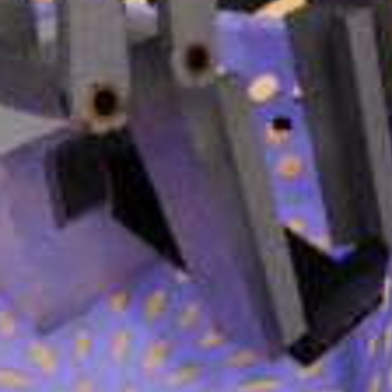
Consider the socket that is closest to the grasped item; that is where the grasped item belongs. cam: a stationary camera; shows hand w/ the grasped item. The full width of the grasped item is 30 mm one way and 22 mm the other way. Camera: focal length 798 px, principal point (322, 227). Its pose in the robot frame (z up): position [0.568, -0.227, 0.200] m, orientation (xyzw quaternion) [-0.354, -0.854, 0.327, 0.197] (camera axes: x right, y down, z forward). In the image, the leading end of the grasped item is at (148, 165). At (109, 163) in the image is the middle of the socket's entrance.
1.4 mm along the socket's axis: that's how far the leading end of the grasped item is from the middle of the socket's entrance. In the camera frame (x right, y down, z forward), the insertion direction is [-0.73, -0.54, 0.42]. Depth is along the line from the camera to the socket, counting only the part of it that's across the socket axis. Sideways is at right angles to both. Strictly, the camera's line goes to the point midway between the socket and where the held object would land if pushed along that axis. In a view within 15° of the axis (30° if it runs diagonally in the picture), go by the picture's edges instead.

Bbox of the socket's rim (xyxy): [54, 107, 156, 219]
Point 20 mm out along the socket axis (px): (157, 202)
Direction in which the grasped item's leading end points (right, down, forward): [-0.73, -0.48, 0.48]
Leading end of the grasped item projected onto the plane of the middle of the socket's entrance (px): (145, 163)
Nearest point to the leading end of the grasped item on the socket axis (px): (112, 166)
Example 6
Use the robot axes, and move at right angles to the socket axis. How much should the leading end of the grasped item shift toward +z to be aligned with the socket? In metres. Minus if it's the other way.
0.0065
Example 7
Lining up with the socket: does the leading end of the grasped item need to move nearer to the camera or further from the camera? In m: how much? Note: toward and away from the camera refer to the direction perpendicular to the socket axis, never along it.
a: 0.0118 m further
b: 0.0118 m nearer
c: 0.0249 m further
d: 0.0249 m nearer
b
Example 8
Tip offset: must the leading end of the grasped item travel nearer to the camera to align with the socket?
Yes
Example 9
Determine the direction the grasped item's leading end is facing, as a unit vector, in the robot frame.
[-0.01, -1.00, -0.08]
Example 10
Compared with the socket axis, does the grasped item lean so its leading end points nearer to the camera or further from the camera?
Further
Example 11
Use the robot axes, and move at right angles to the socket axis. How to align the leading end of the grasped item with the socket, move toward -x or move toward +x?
+x
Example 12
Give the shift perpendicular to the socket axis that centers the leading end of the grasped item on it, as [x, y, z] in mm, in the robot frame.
[11.7, 0.0, 6.5]
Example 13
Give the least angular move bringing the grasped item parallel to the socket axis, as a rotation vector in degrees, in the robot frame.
[-5, 0, 0]
